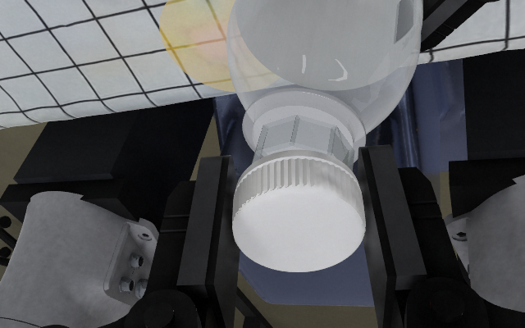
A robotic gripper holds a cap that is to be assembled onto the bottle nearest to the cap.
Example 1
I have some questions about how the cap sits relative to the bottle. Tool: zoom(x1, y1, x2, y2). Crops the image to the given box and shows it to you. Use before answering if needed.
zoom(180, 60, 400, 280)
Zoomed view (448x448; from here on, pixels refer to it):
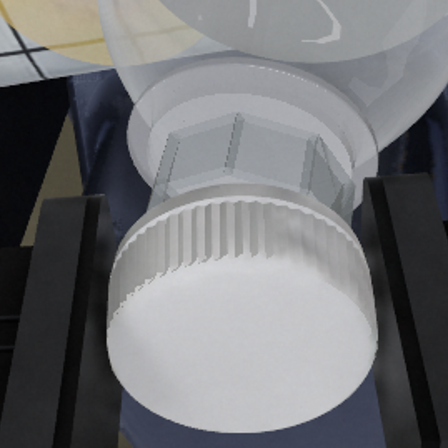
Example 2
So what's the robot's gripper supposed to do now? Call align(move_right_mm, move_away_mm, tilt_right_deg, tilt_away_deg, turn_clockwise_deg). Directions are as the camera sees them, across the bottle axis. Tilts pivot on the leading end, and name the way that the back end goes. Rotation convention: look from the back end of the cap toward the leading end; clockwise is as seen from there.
align(-0.4, -2.7, -9, 10, 0)
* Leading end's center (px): (238, 276)
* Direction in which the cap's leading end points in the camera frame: [0.02, -0.68, 0.73]
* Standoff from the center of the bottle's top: 4 mm
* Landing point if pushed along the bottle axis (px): (243, 250)
